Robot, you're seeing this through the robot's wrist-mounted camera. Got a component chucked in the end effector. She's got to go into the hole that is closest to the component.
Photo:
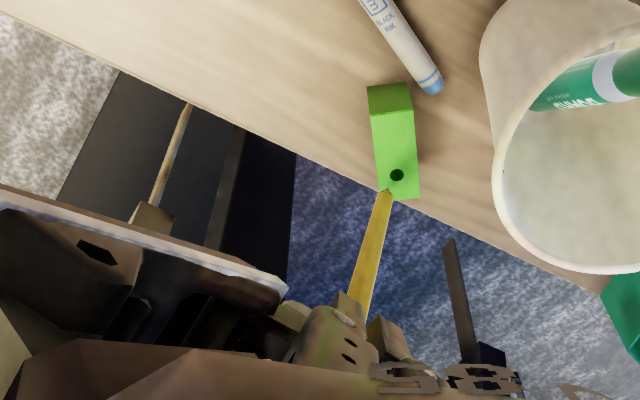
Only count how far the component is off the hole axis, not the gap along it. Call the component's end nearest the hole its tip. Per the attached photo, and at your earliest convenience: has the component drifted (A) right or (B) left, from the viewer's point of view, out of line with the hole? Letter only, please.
B

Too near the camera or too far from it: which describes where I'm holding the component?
Too far from it.

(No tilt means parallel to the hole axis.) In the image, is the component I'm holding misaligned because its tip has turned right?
Yes

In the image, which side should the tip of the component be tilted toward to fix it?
Left

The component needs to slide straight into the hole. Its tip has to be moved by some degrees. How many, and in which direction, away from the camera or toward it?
17 degrees, toward the camera.

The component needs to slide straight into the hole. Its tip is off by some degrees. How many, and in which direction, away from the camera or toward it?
17 degrees, away from the camera.

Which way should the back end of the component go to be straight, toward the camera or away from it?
Away from the camera, by 17°.
